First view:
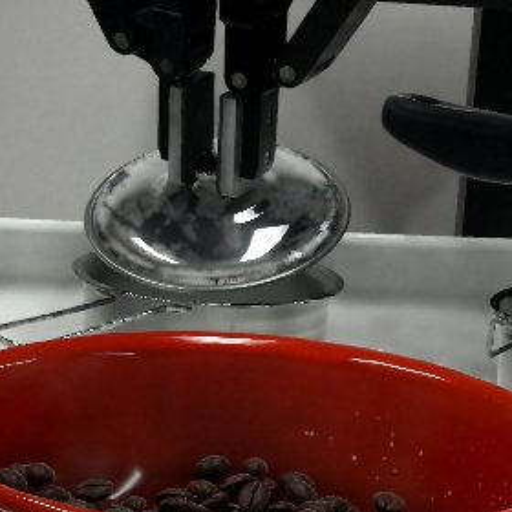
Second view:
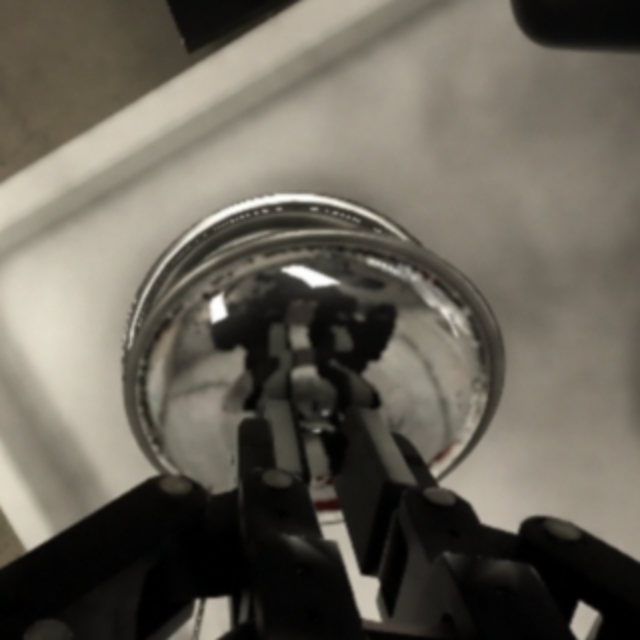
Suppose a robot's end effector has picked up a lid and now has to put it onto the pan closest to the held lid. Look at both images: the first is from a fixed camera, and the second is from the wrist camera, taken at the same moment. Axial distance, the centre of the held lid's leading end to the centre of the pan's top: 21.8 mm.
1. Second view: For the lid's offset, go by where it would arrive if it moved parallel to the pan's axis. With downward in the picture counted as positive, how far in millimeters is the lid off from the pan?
+3.3 mm
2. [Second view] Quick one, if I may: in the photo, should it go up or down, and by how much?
Up, 3.3 mm
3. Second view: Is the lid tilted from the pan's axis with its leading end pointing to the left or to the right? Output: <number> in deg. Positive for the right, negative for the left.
-3
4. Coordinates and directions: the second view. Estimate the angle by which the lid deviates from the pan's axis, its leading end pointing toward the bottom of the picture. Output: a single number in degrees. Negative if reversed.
-24
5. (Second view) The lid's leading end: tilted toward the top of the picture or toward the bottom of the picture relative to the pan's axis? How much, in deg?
24° up
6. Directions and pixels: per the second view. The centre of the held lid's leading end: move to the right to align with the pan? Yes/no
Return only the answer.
No
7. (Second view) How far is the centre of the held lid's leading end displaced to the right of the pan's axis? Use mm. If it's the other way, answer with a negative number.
+3.5
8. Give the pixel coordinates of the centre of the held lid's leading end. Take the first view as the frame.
x=217, y=215
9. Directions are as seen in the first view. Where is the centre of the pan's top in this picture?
x=207, y=272
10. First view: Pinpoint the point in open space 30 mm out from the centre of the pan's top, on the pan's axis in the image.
x=213, y=190
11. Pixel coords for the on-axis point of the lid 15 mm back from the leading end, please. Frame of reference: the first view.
x=215, y=180
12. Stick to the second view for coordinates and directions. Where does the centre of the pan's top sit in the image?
x=287, y=367
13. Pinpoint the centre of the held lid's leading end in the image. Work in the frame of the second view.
x=305, y=396
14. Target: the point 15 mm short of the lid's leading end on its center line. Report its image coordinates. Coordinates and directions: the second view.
x=312, y=434
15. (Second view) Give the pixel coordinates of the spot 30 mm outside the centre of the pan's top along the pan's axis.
x=294, y=390
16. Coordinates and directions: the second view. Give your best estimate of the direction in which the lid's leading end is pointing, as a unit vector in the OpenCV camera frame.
[0.08, -0.59, 0.80]
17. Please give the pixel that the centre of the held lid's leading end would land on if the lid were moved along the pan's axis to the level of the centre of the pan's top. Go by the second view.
x=299, y=379
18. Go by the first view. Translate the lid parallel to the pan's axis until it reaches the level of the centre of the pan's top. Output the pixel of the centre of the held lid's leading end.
x=213, y=275
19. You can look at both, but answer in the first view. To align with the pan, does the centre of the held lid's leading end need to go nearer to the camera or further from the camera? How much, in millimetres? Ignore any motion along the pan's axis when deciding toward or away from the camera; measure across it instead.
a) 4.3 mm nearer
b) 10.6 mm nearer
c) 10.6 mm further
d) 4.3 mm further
d
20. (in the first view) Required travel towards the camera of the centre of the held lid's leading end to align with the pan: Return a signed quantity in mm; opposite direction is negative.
-4.3
